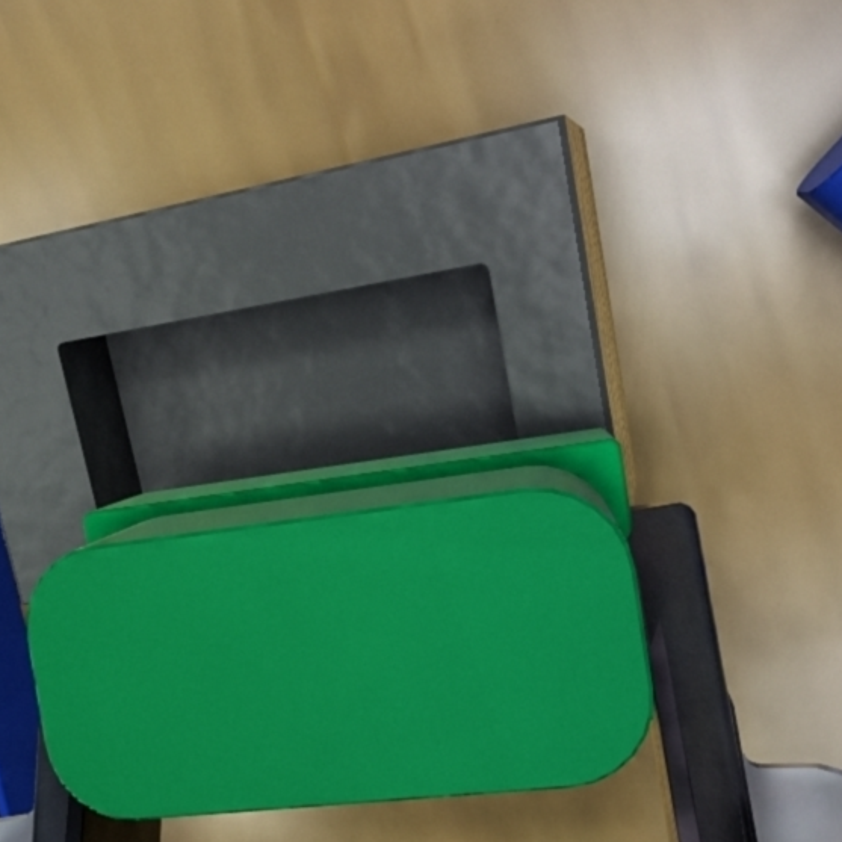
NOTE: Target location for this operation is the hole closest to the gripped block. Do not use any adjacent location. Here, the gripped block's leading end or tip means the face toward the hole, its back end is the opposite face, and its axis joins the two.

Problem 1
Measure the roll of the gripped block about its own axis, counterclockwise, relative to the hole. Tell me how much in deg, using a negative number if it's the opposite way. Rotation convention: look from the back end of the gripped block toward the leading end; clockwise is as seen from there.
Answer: -0.4

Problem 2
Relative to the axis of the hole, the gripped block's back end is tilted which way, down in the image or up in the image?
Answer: Up

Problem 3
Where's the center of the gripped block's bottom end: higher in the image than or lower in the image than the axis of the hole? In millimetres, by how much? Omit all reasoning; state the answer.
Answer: Lower, 18 mm

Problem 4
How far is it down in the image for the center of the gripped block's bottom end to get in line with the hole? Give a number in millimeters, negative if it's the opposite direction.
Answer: -18
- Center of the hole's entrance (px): [280, 420]
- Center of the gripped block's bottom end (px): [380, 578]
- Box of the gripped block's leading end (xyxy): [138, 426, 643, 715]
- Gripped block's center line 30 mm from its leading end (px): [339, 637]
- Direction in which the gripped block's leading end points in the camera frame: [0.20, -0.07, 0.98]
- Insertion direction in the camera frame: [0.29, -0.22, 0.93]
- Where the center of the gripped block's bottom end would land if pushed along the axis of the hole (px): [394, 557]
